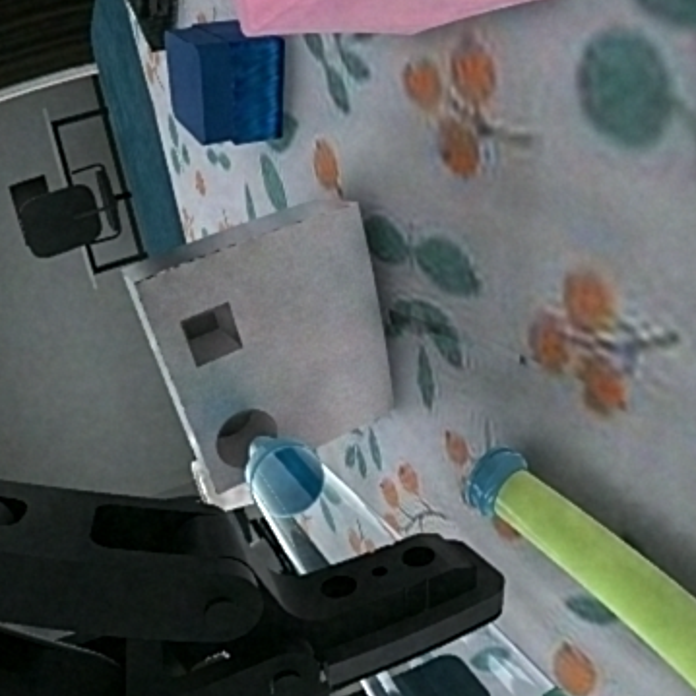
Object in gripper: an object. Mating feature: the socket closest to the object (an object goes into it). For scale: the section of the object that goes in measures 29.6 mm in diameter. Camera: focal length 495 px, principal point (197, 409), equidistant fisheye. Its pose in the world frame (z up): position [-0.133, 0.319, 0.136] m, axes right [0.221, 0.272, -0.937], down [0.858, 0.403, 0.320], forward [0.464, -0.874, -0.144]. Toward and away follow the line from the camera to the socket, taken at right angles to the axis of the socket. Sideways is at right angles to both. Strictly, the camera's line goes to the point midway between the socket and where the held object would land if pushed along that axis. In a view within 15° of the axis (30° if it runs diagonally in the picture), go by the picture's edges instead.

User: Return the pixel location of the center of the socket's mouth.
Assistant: (247, 439)

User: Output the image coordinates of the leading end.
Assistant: (261, 448)

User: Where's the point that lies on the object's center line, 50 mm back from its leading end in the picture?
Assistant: (292, 486)

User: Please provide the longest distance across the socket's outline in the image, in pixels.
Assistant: 66 px

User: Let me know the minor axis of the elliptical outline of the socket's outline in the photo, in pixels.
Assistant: 54 px

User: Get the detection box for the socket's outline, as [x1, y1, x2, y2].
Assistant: [216, 409, 277, 468]

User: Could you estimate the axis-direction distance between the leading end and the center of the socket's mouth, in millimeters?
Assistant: 1.8 mm

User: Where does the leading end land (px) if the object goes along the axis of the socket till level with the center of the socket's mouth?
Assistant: (260, 446)

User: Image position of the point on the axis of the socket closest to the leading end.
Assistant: (248, 441)

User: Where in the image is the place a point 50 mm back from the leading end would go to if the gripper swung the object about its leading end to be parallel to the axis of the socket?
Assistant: (308, 506)

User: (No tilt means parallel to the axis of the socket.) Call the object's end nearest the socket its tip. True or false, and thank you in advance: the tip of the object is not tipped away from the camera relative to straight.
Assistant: False

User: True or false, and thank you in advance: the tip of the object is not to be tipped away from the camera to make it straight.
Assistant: True

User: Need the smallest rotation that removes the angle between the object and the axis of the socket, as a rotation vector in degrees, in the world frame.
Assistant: [-6, 0, -13]

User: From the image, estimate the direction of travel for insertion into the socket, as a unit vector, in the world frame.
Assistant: [0.00, -1.00, 0.00]

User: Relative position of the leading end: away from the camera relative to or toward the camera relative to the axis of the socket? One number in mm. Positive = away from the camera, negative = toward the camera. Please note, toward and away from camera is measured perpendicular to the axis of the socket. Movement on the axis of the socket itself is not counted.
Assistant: 7.9

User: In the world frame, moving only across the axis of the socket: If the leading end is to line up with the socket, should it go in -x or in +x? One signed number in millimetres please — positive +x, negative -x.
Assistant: -6.3

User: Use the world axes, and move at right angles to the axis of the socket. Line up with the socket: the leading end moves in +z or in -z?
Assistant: +z

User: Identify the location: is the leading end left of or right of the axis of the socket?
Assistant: right

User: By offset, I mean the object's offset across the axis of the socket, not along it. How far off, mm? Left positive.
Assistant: -2.7 mm
